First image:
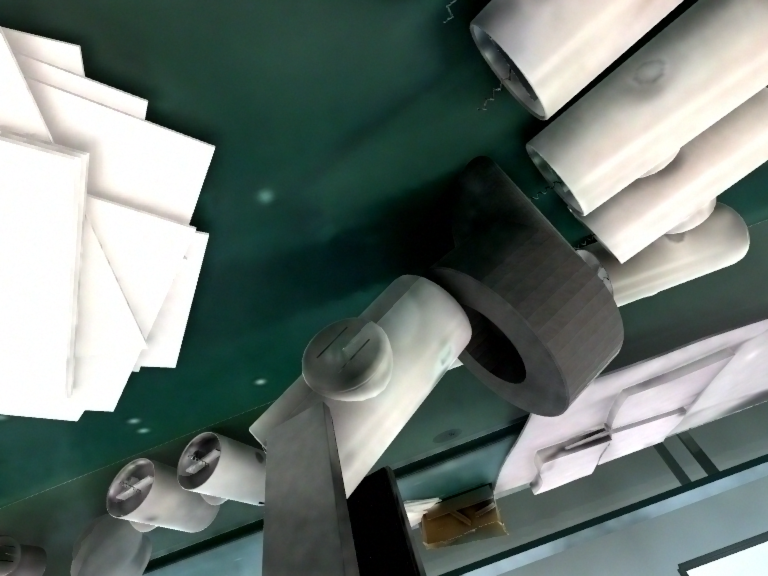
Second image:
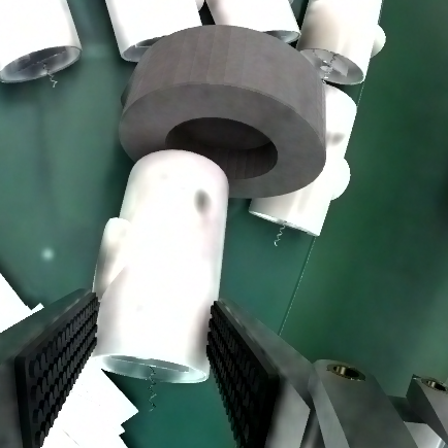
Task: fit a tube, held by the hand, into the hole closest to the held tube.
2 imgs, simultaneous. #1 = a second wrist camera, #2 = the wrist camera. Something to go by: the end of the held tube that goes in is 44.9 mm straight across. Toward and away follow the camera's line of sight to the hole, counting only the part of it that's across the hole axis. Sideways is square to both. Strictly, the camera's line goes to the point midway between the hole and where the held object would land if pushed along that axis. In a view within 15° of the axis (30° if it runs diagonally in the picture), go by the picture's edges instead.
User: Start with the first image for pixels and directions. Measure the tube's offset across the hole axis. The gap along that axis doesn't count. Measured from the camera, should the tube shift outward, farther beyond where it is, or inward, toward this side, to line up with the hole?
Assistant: Inward
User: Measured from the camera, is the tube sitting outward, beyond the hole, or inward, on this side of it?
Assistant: Outward
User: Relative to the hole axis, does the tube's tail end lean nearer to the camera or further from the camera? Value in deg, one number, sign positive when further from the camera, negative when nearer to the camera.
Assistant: -7
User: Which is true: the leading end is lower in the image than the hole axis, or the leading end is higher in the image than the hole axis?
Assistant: Higher
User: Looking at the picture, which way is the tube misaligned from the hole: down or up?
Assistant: Up
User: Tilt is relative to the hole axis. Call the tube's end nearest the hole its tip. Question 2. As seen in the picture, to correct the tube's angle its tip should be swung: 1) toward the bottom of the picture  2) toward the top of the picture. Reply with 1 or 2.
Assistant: 1
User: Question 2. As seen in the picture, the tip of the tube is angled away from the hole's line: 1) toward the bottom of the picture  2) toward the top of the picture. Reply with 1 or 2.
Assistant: 2
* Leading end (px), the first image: x=433, y=308
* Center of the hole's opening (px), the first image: x=483, y=343
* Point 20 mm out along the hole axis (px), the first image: x=452, y=372
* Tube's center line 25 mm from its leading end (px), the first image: x=400, y=345
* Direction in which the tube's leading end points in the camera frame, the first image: [0.64, -0.65, 0.42]
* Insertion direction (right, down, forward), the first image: [0.75, -0.59, 0.29]
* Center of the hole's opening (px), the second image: x=221, y=151
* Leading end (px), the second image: x=179, y=179
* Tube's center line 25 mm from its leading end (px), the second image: x=172, y=221
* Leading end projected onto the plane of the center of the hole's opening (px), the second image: x=181, y=171
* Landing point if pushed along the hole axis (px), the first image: x=440, y=302
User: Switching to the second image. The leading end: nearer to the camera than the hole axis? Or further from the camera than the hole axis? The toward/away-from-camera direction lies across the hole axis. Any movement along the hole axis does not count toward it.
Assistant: Further
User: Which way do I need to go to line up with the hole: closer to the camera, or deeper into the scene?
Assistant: Closer to the camera.
